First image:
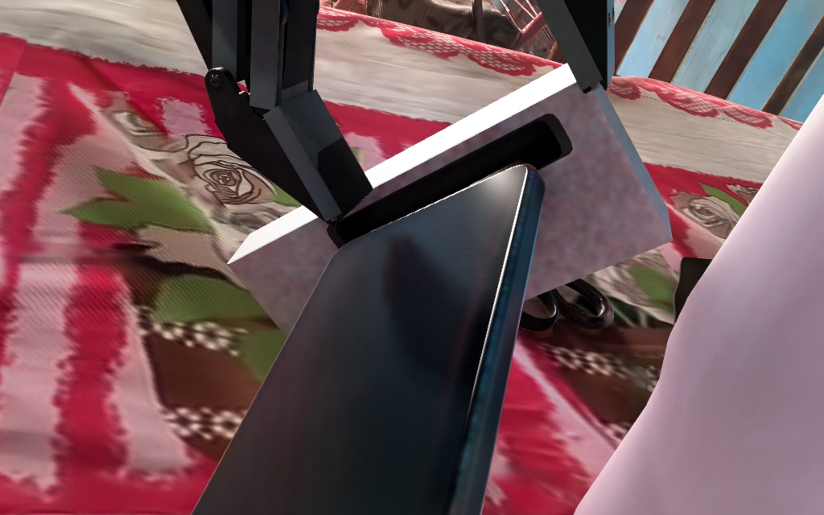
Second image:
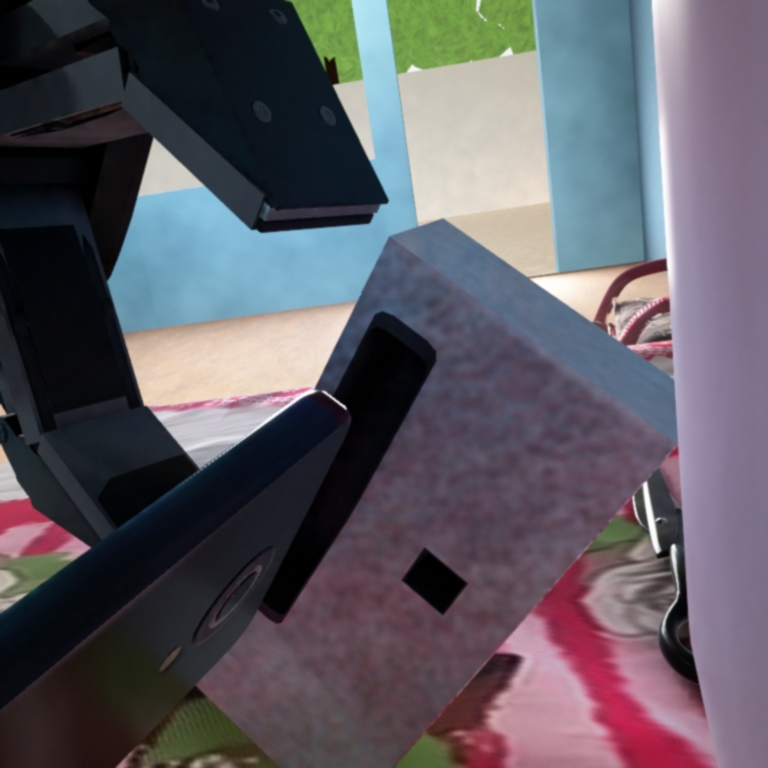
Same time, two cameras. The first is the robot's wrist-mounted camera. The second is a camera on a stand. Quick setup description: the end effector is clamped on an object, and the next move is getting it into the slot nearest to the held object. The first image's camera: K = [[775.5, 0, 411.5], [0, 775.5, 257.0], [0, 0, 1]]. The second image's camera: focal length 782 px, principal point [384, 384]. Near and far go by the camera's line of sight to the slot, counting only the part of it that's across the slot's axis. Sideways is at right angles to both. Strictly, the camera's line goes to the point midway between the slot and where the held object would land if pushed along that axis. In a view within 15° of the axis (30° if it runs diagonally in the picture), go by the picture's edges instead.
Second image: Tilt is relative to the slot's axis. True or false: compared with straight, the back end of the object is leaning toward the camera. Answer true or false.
false
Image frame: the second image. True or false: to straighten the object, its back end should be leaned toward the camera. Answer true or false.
true
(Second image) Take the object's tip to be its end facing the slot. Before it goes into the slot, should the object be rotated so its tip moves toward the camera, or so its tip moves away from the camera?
It should be rotated so its tip moves away from the camera.
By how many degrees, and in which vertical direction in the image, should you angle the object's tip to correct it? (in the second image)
4° down
